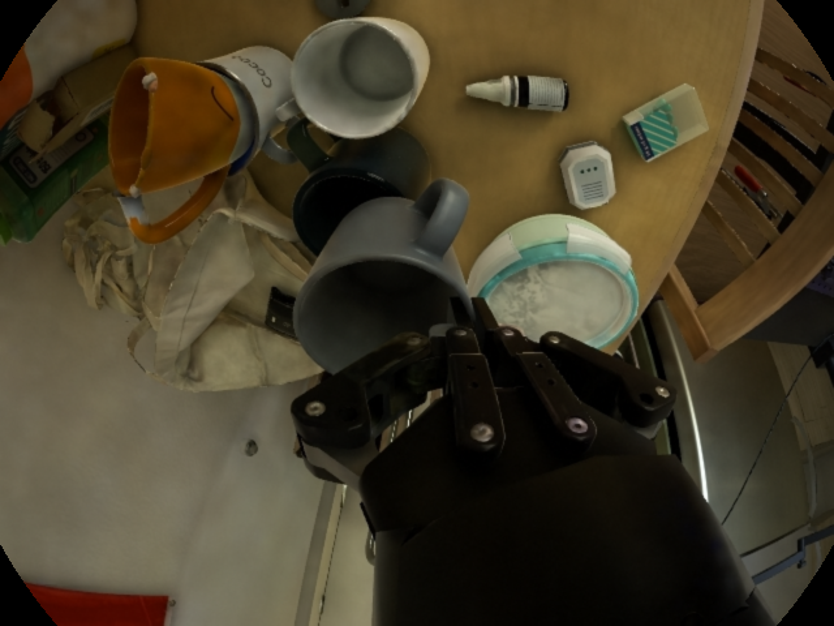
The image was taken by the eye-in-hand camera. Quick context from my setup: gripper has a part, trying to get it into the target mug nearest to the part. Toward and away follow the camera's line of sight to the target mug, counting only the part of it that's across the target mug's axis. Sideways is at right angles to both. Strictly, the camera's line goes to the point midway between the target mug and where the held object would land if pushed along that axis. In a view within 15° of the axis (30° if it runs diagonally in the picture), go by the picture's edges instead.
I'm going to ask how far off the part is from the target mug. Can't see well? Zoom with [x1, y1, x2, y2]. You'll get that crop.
[200, 110, 540, 450]
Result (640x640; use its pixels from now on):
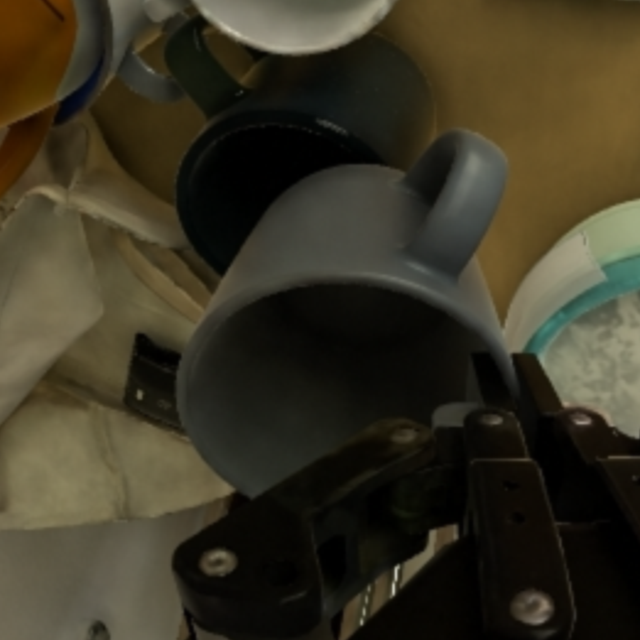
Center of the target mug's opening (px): (285, 223)
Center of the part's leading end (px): (362, 259)
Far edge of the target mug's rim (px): (263, 294)
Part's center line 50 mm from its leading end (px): (353, 343)
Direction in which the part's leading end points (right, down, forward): [-0.01, -0.65, 0.76]
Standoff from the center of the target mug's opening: 13.6 mm
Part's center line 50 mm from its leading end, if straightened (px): (330, 365)
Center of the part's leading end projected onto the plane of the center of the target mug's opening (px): (369, 236)
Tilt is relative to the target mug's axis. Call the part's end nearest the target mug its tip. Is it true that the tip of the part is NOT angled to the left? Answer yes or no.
no
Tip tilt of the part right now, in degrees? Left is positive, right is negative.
+4.0°
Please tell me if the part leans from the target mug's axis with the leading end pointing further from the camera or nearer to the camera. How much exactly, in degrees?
Further, 13.7 degrees
